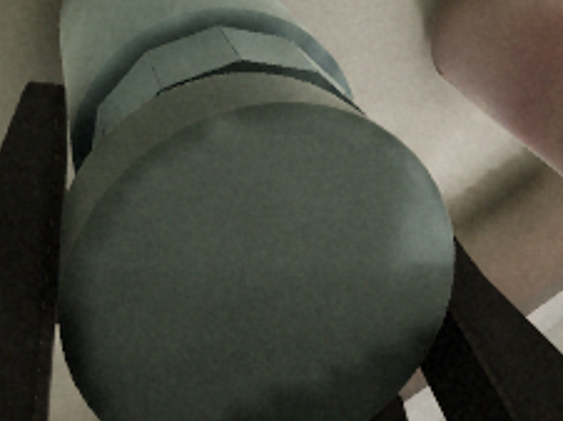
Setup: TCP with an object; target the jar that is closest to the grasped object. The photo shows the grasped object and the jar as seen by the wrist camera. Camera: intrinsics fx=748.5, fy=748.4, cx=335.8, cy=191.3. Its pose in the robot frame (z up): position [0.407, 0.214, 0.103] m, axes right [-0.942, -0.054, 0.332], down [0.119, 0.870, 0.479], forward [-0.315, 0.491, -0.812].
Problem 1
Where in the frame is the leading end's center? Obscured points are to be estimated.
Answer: (239, 242)

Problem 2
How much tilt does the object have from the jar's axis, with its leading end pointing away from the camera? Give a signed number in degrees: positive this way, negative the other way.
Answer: +7

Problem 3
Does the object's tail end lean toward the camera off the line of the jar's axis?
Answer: Yes

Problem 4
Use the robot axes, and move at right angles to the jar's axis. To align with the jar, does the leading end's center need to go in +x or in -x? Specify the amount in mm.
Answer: 2.1 mm -x

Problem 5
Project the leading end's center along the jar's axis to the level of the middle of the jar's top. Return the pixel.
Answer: (230, 222)

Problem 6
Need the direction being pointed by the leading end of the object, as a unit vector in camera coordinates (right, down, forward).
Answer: [-0.36, -0.35, 0.86]

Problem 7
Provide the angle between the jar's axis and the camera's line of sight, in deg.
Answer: 33

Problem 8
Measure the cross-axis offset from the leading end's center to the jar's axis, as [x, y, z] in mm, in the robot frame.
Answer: [-2.1, -3.0, 0.0]

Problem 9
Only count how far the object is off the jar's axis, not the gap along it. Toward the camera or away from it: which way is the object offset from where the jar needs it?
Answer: Away

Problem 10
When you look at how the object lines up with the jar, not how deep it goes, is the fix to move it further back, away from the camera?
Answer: No

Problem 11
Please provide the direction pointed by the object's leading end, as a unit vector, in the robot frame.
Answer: [0.03, 0.14, -0.99]

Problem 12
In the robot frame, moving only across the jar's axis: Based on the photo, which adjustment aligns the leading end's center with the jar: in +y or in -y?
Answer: -y

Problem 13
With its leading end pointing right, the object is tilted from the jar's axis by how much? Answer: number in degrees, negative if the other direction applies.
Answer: -4

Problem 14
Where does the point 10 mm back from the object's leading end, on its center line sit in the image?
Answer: (262, 280)

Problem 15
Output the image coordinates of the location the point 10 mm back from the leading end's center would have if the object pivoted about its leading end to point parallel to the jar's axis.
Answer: (260, 291)

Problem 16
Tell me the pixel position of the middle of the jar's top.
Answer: (247, 199)
